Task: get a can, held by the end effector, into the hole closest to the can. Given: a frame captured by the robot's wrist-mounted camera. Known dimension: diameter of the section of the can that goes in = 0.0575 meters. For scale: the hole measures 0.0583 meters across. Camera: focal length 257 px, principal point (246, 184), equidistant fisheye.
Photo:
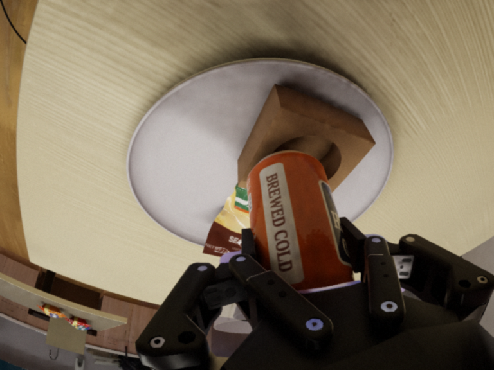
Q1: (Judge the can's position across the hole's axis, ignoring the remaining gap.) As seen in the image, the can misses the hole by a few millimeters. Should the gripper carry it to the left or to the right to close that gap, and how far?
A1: To the right, 16.2 mm
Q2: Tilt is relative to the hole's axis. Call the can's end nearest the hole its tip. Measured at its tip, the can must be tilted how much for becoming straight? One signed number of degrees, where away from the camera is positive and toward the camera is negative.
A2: +4°
